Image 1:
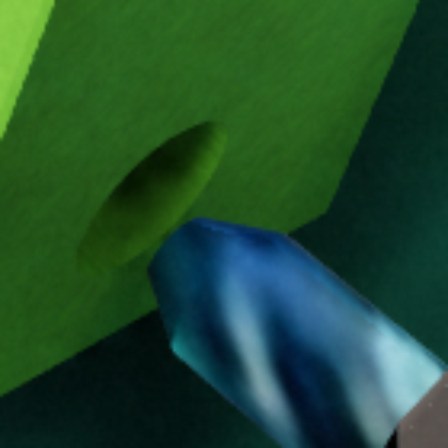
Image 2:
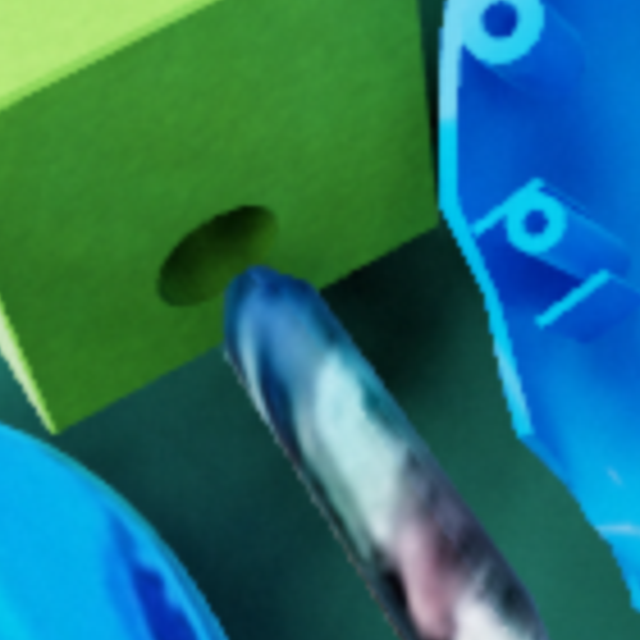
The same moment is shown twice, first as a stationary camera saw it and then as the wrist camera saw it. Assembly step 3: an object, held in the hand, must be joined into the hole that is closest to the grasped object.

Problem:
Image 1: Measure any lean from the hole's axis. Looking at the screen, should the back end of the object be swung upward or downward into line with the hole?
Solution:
downward
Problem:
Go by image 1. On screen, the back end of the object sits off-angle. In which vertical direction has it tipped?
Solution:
Up
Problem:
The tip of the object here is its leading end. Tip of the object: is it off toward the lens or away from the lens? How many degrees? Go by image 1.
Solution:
Away from the lens, 6°
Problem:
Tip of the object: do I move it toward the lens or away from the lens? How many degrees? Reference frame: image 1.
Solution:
Toward the lens, 6°
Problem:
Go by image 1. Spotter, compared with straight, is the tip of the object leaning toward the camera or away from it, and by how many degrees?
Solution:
Away from the camera, 6°
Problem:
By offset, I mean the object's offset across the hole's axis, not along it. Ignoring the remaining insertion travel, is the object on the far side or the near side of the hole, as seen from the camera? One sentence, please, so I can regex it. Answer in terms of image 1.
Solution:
It is on the far side.
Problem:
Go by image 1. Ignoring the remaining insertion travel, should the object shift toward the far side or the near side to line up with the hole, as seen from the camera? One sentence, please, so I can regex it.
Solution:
It should shift toward the near side.
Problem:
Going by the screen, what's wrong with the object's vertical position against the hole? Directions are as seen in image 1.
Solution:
It's low
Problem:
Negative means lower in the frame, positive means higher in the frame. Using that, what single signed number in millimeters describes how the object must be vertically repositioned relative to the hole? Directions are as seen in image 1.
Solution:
+1.4 mm
